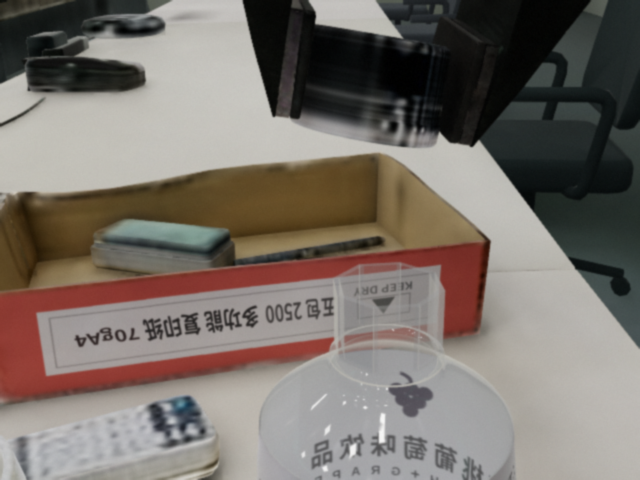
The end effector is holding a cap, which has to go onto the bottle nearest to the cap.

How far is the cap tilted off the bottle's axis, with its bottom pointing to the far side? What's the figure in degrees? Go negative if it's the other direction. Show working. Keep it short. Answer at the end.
If it were straight, the cap would be seen about 76° from end-on
It's seen about 84° from end-on
Its back end leans 84 - 76 = 8° to the far side, so its bottom points to the near side
Final answer: -8
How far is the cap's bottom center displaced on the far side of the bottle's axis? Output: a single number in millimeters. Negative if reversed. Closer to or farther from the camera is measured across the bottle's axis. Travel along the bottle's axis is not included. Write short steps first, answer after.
Bottom at (362, 132), bottle at (388, 283)
Gap along the axis ≈ 36.1 mm
Pushed straight on, it lands at (362, 284)
Its miss has a component of 1.6 px to the near side
Scale that way ≈ 1.87 px/mm
Offset = 1.6 / 1.87 = 0.9 mm
Final answer: -0.9
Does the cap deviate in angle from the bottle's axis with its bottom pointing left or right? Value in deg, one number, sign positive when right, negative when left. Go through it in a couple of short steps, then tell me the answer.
Bottom at (362, 132)
20 mm back along its center line: (380, 36)
If it were straight, that would be at (362, 35)
The difference has a component of 17.5 px right
At about 4.89 px/mm, that's 17.5 / 4.89 = 3.6 mm
Its back end leans asin(3.6 / 20) = 10° that way, so its bottom points left
Final answer: -10
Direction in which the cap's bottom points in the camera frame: [-0.17, 0.95, 0.26]
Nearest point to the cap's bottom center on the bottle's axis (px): (390, 131)
